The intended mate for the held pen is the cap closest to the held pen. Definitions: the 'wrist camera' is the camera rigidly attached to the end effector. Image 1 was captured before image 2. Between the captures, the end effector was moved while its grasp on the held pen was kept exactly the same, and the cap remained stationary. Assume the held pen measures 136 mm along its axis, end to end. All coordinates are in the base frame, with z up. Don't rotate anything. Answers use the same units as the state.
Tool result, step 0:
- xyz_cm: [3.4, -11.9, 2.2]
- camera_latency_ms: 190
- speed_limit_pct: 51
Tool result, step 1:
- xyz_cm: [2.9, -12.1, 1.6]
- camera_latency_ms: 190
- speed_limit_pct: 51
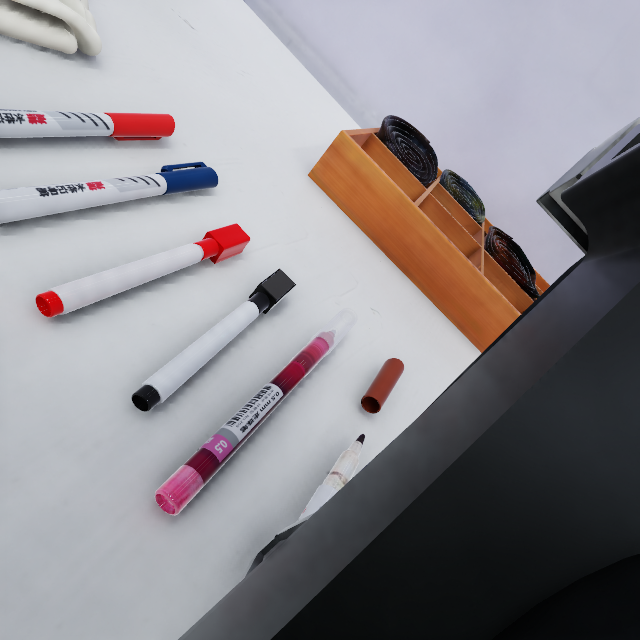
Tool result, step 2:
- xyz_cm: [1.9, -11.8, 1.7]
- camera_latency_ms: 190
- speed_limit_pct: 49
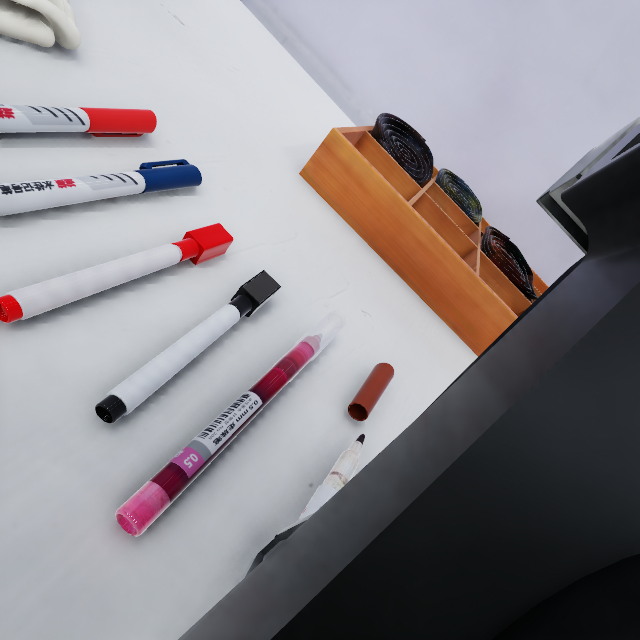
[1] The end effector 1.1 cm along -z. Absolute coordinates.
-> [1.9, -11.8, 0.6]

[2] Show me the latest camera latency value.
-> 190 ms
